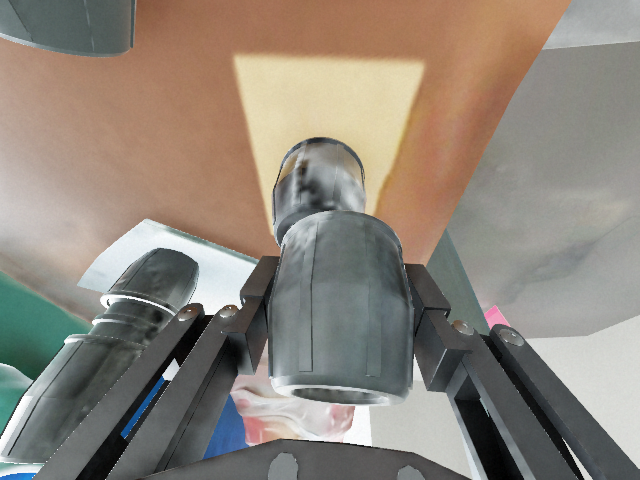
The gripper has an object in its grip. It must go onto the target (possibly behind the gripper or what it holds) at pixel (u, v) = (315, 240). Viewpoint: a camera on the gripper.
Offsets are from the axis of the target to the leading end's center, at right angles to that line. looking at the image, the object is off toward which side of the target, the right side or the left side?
the right side
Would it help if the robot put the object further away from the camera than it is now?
No
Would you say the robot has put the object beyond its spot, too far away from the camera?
Yes
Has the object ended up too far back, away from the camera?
Yes
